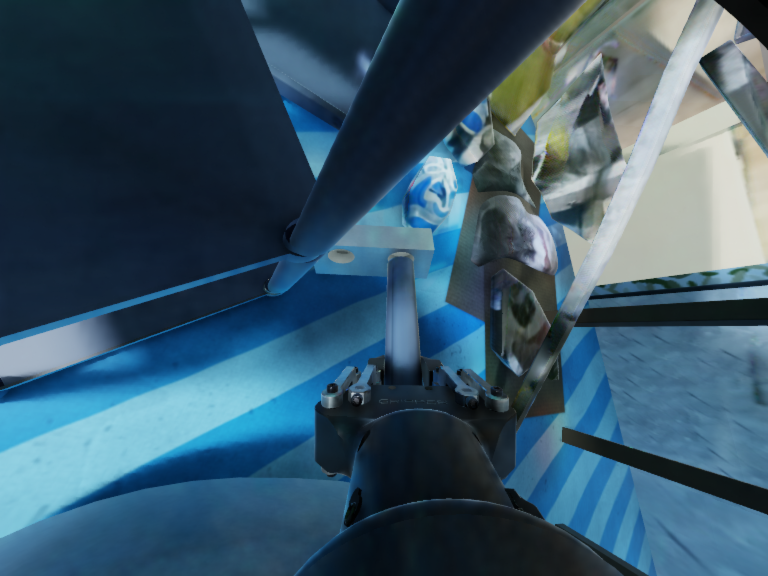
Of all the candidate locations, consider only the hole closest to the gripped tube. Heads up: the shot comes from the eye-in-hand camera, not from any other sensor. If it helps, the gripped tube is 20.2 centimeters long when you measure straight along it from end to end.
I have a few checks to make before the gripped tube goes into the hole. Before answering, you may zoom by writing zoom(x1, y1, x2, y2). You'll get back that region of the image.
zoom(360, 250, 470, 360)
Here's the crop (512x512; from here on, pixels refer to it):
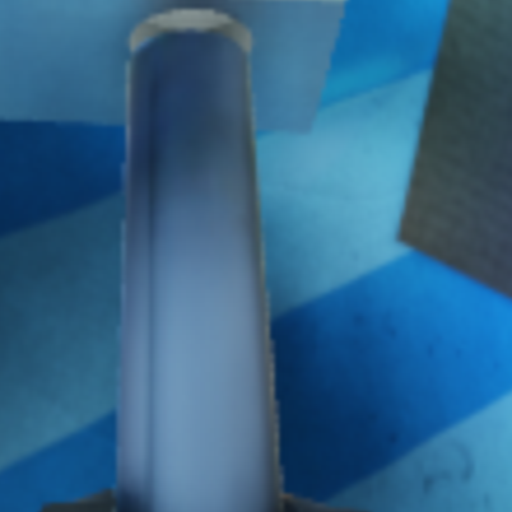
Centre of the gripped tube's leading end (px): (188, 63)
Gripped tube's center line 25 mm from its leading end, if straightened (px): (190, 131)
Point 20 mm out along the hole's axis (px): (191, 95)
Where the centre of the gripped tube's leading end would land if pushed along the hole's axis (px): (188, 42)
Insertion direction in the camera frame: [0.03, -0.77, 0.63]
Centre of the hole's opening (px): (190, 43)
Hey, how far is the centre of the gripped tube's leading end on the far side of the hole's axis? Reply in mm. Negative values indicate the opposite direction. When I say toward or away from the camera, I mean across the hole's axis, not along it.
-0.4
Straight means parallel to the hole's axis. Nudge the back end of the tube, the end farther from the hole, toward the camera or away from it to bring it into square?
Away from it
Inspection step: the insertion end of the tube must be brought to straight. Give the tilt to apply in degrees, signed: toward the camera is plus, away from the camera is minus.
5°
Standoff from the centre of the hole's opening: 8.2 mm
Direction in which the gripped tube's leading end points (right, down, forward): [0.03, -0.72, 0.70]
